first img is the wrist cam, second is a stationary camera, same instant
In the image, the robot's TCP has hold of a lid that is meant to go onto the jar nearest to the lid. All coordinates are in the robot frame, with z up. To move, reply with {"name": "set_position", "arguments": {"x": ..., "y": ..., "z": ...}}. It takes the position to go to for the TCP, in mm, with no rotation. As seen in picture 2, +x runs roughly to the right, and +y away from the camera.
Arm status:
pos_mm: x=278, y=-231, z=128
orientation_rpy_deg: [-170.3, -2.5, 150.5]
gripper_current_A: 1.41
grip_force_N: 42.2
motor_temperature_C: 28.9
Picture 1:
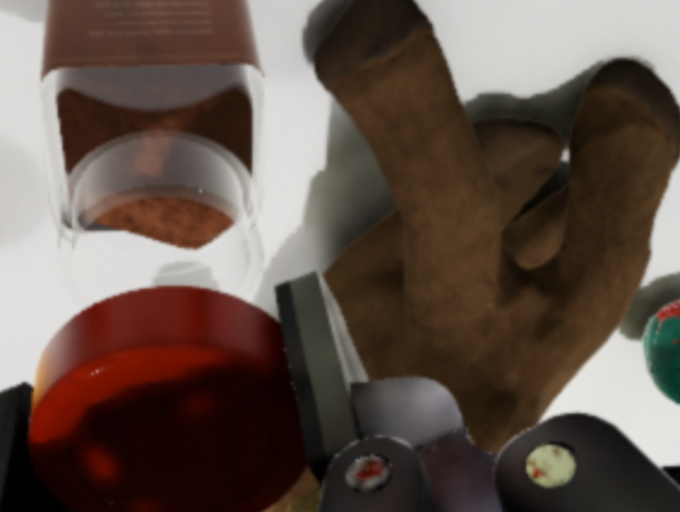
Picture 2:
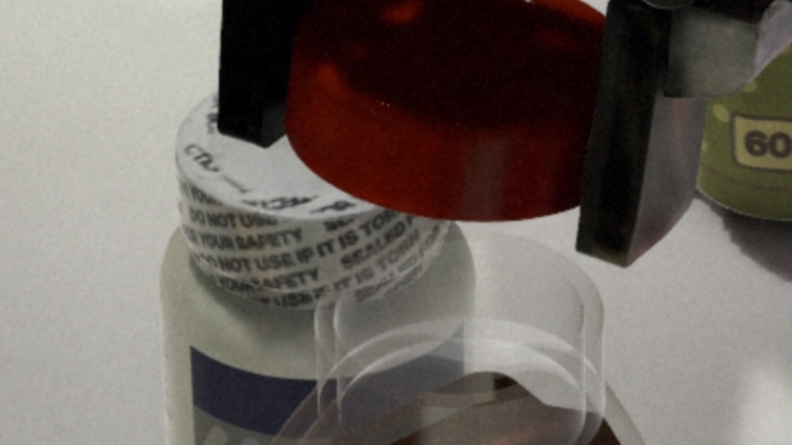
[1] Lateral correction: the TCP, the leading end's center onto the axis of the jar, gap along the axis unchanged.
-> {"name": "set_position", "arguments": {"x": 278, "y": -231, "z": 128}}
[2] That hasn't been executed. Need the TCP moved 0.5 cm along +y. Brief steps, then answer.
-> Now at x=278, y=-231, z=128
Move by x=0, y=5, z=0
x: 278 + 0 = 278
y: -231 + 5 = -226
z: 128 + 0 = 128
Answer: {"name": "set_position", "arguments": {"x": 278, "y": -226, "z": 128}}
